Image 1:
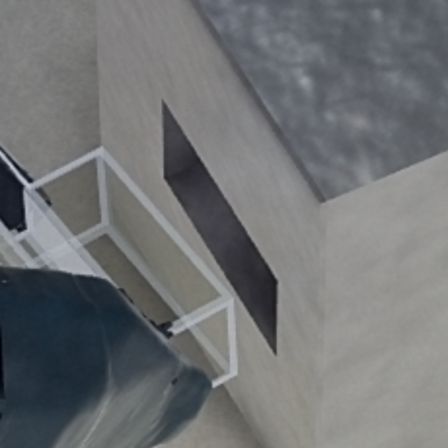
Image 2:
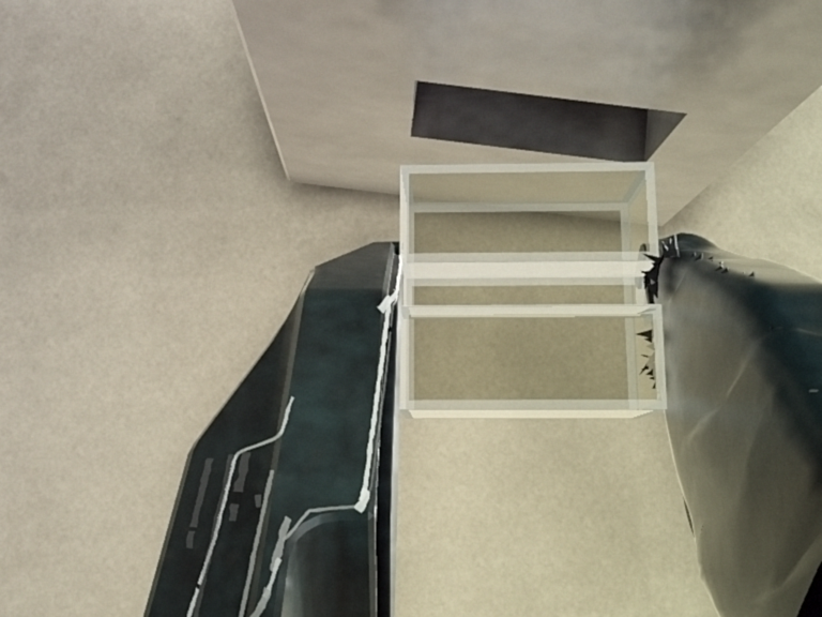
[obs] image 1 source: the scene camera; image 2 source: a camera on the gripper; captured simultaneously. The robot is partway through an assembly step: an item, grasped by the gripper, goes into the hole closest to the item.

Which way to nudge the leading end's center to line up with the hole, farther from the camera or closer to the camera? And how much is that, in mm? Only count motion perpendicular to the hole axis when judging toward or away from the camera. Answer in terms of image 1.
closer, 3.7 mm
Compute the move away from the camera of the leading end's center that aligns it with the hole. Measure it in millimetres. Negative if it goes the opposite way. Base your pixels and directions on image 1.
-3.7
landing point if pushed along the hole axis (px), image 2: (525,136)
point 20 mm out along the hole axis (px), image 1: (71,290)
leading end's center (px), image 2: (521,185)
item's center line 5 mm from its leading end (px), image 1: (135,278)
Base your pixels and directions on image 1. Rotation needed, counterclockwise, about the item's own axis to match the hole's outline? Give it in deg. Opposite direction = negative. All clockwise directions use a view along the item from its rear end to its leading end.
-4
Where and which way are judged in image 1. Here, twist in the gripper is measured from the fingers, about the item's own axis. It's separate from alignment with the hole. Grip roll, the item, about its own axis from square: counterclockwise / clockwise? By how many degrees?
counterclockwise, 3°
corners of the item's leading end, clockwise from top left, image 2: (400,165), (653,162), (627,202), (406,205)
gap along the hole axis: 6.3 mm
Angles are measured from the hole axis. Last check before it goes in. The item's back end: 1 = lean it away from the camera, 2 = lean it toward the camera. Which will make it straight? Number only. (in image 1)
1
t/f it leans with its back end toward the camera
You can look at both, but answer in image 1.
true
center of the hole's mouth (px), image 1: (219,228)
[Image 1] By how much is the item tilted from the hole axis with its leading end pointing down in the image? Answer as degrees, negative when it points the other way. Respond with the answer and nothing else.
-5
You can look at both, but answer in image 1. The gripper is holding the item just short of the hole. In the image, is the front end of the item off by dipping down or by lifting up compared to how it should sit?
up
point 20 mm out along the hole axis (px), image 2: (523,288)
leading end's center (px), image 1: (170,260)
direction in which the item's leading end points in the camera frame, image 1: [0.81, -0.46, 0.36]
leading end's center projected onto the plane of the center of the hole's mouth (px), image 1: (216,240)
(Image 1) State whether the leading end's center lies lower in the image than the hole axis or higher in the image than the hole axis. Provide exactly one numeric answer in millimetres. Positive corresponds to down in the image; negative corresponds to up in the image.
1.3
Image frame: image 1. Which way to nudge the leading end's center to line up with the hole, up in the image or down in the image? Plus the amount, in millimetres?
up, 1.3 mm
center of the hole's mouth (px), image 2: (538,125)
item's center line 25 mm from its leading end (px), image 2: (525,389)
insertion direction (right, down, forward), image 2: [0.11, -0.98, 0.18]
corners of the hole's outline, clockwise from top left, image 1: (162,97), (277,280), (276,358), (163,177)
